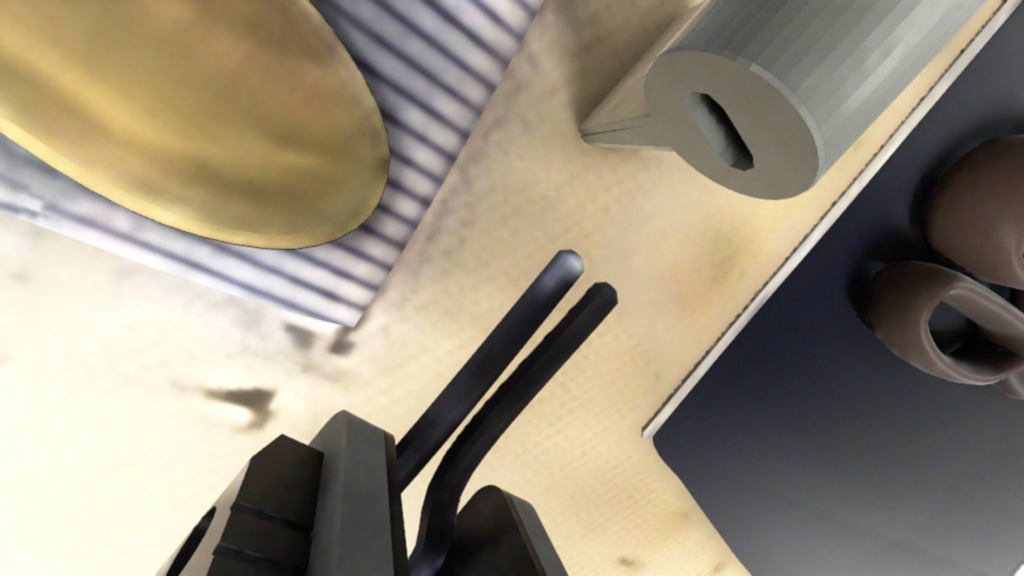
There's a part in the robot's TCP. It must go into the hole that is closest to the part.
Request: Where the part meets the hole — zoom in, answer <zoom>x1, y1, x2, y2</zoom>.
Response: <zoom>310, 0, 850, 540</zoom>
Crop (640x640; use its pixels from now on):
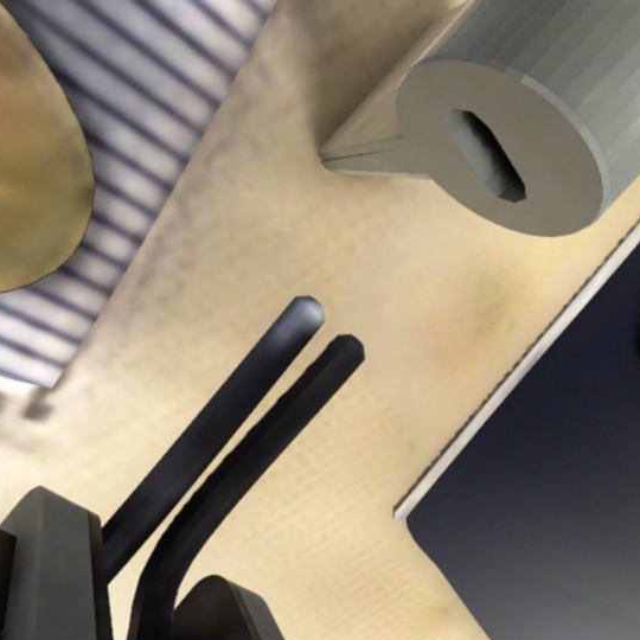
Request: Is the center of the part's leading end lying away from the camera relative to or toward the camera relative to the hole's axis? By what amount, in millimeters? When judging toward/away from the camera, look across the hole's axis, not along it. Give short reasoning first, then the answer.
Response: Leading end at (338, 320), hole at (486, 158)
Gap along the axis ≈ 25.6 mm
Pushed straight in, it lands at (494, 150)
Its miss has a component of 11.5 px toward the camera
Scale that way ≈ 5.06 px/mm
Offset = 11.5 / 5.06 = 2.3 mm
Answer: toward, 2.3 mm
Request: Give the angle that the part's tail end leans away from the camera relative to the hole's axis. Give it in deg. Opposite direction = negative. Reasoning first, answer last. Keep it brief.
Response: If it were straight, the part would be seen about 83° from end-on
It's seen about 80° from end-on
Its tail end leans 83 - 80 = 3° toward the camera, so its leading end points away from the camera
Answer: -3
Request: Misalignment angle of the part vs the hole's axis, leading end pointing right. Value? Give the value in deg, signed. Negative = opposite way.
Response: -1
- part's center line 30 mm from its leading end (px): (163, 519)
